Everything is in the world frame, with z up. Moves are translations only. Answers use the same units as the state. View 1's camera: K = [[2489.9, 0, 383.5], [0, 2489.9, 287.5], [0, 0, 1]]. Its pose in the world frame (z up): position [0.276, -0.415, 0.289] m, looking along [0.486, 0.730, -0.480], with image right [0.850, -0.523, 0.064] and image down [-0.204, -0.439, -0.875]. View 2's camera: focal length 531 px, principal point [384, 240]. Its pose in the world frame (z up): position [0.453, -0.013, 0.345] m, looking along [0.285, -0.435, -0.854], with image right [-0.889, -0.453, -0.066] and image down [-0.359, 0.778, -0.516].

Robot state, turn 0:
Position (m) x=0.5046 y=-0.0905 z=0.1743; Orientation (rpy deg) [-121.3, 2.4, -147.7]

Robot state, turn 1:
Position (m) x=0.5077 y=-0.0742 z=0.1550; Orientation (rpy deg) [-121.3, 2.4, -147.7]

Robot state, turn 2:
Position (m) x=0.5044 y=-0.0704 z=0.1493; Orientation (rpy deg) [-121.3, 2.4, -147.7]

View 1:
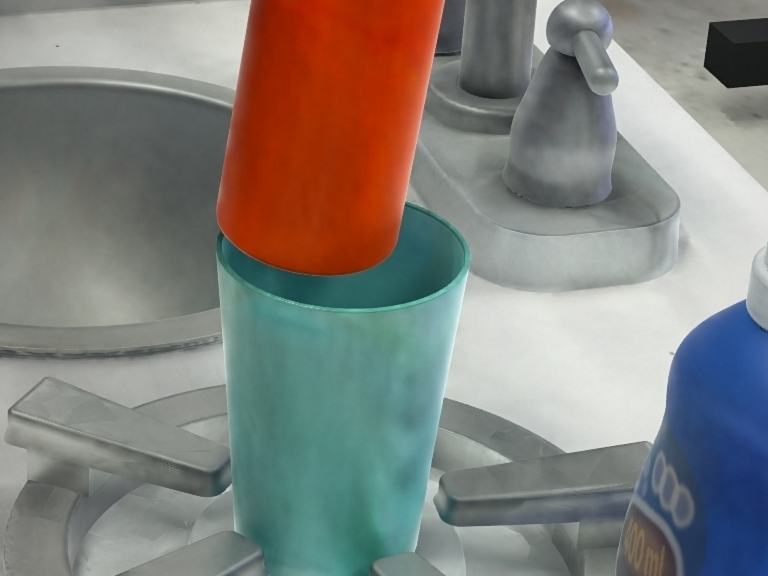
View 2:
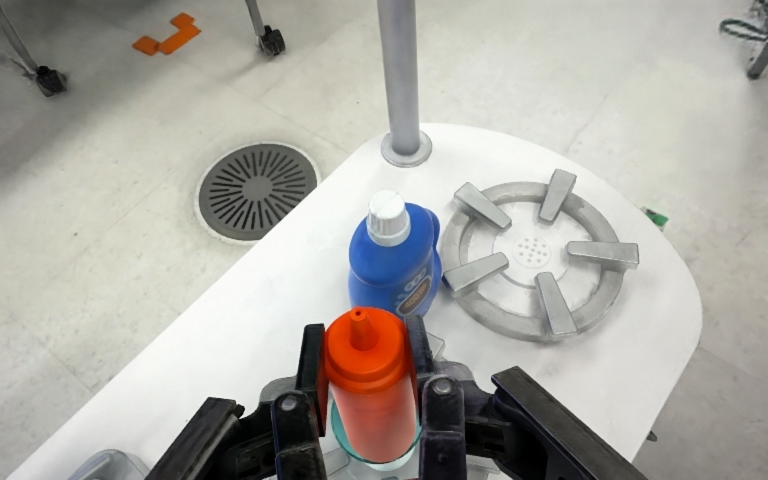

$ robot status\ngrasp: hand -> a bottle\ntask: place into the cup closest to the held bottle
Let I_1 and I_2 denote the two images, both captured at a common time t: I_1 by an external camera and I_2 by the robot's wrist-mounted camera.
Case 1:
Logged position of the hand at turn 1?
x=0.5077 y=-0.0742 z=0.1550
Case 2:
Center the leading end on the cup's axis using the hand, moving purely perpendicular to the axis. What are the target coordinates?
x=0.5095 y=-0.0761 z=0.1493
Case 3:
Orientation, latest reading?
[-121.3, 2.4, -147.7]
